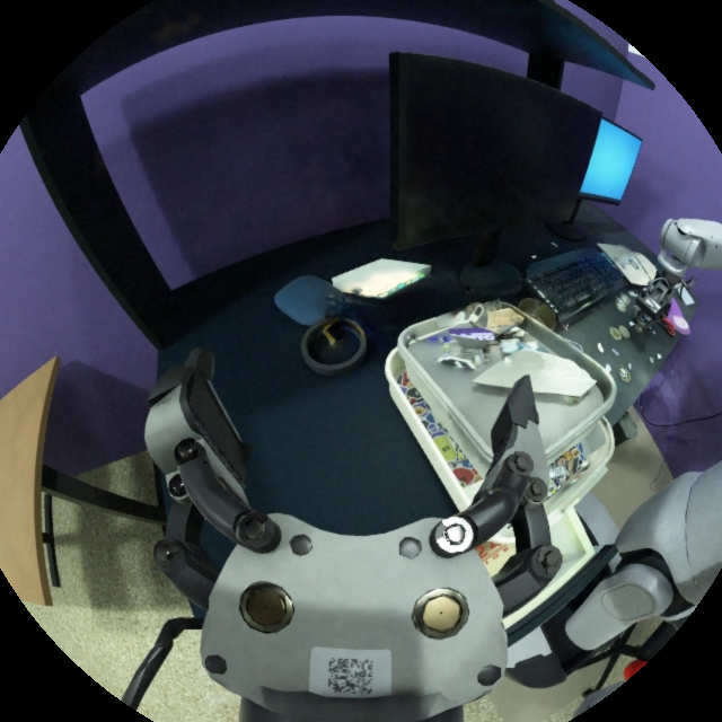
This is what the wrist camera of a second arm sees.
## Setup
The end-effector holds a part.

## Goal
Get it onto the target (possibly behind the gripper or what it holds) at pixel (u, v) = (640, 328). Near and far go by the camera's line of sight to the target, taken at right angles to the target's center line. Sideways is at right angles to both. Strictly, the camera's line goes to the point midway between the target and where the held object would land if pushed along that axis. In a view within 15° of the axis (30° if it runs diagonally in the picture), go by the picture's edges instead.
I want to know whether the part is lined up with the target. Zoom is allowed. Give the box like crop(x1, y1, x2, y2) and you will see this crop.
crop(560, 270, 680, 390)
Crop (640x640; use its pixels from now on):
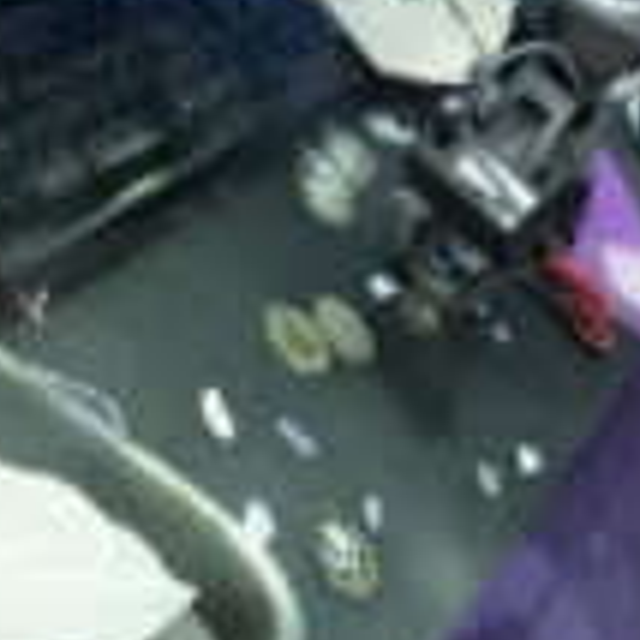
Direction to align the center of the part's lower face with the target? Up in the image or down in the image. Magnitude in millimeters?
Unclear from this view: probably between 3.0 mm up and 11.0 mm down. A closer look or another angle would help.
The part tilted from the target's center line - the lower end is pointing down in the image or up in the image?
Down
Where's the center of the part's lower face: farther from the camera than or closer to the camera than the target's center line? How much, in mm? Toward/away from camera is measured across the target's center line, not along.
Hard to tell from this view: somewhere between 13.0 mm farther and 43.0 mm farther. A closer look or another angle would help.
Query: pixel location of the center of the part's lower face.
(441, 288)
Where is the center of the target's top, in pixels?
(428, 314)
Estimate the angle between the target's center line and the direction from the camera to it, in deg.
63
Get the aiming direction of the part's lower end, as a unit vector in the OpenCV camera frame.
[0.13, 0.65, 0.75]
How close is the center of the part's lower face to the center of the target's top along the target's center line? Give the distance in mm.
Hard to tell at this size: probably 0 to 85 mm. A closer look would settle it.
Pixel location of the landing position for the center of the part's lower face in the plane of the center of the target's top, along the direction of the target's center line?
(433, 298)
